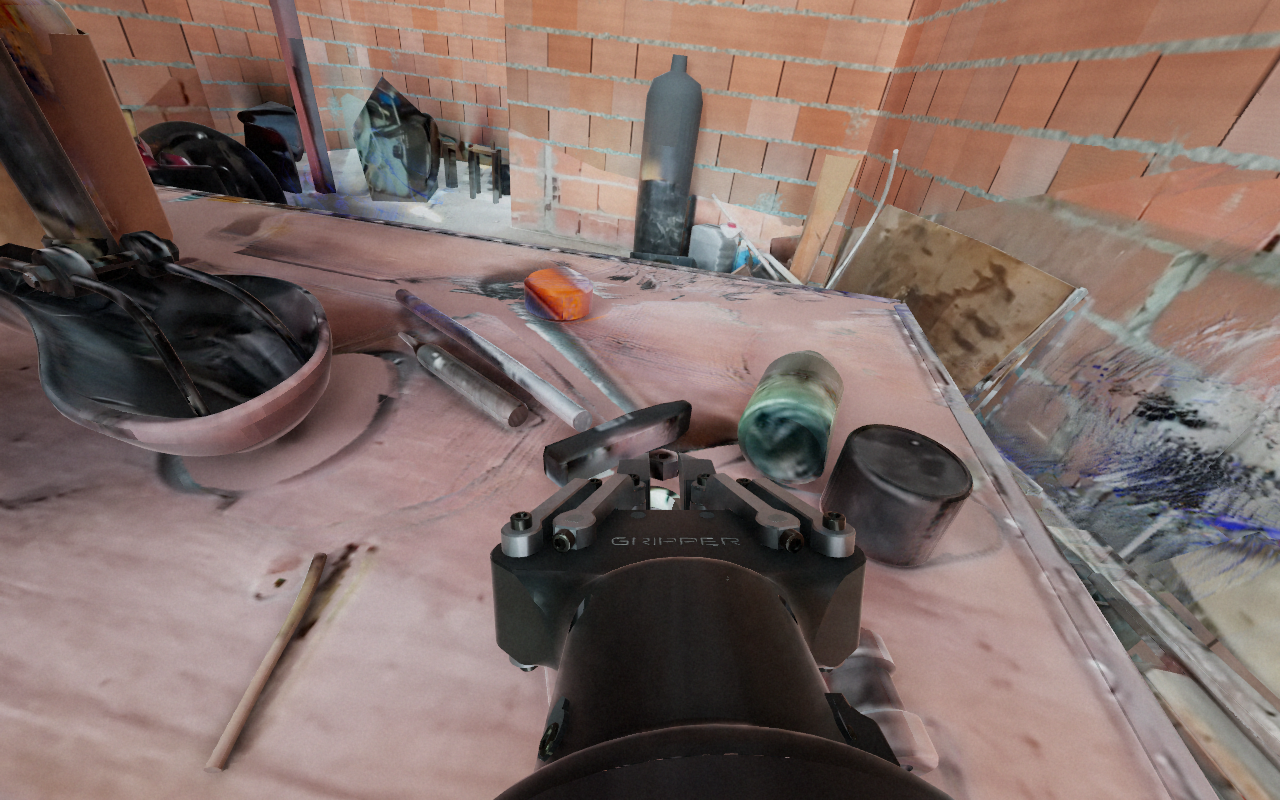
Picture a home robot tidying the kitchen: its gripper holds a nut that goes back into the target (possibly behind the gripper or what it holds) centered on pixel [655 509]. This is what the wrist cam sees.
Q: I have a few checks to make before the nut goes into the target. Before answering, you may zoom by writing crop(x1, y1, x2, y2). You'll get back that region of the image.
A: crop(590, 410, 750, 570)
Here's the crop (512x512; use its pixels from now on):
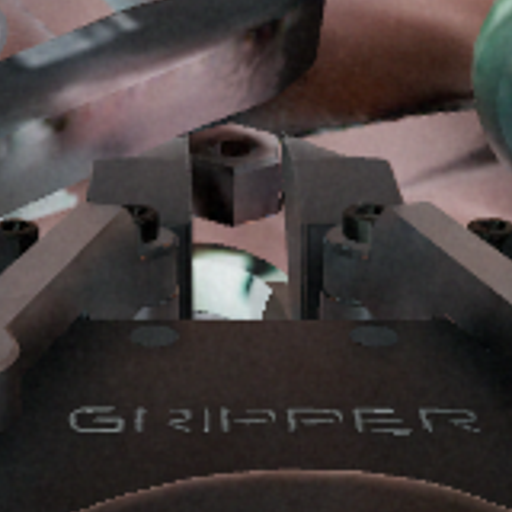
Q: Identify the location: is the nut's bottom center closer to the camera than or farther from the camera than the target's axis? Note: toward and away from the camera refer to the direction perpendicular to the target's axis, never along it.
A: Closer
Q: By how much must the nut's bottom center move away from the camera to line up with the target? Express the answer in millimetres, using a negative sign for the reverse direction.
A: +4.6
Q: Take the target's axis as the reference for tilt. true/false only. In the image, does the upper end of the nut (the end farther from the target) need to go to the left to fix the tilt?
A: false
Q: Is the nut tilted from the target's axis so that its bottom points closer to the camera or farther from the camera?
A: Closer
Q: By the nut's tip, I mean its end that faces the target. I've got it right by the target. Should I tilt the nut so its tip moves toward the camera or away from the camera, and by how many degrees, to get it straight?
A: Tip away from the camera, 11°
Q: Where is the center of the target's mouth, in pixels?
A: (209, 317)
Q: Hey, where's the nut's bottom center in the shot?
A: (231, 203)
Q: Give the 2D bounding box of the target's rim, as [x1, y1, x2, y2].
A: [132, 261, 286, 376]
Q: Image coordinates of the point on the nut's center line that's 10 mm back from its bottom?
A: (232, 144)
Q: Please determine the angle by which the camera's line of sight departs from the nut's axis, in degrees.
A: 60°
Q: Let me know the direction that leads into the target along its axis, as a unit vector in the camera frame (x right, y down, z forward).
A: [-0.11, 0.83, 0.55]
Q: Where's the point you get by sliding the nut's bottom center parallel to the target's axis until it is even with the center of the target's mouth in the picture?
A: (207, 338)
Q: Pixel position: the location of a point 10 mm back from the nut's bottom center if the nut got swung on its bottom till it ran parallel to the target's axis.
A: (241, 152)
